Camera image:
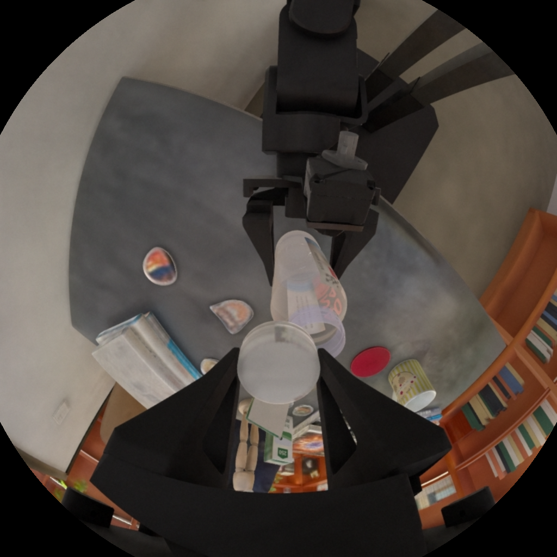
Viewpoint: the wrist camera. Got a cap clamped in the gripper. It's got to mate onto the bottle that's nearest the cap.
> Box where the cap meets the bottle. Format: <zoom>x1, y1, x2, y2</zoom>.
<zoom>180, 240, 380, 440</zoom>
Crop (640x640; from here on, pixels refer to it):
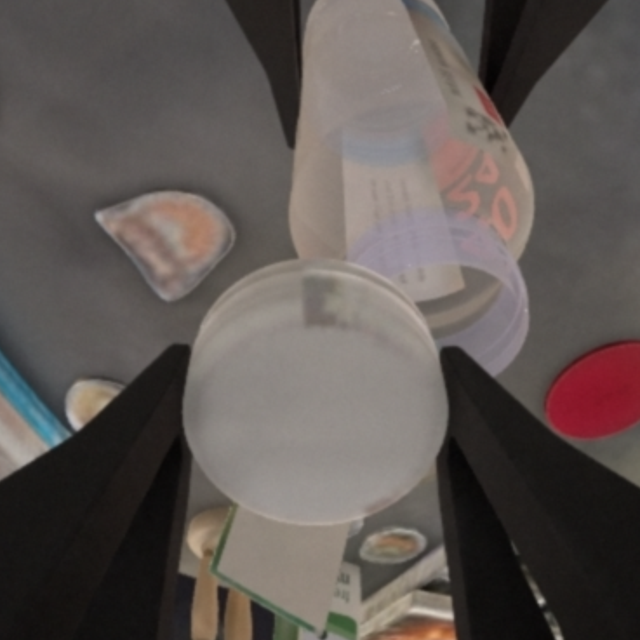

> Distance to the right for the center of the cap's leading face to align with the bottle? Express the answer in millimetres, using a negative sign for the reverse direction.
+22.2

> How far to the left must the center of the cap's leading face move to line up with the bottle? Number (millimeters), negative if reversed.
-22.2

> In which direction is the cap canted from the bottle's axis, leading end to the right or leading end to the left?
left

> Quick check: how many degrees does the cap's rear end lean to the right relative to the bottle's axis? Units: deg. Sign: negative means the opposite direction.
+3

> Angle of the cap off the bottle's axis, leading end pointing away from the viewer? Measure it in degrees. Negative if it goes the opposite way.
+17
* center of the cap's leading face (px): (314, 369)
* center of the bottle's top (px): (437, 336)
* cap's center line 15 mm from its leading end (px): (315, 412)
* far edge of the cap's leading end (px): (328, 466)
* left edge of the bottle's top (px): (341, 345)
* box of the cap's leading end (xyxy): [194, 256, 434, 466]
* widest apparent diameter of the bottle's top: 190 px
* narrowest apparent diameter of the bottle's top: 138 px
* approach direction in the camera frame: [0.02, -0.41, 0.91]
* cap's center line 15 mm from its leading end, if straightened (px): (312, 434)
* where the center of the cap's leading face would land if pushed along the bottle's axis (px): (315, 339)
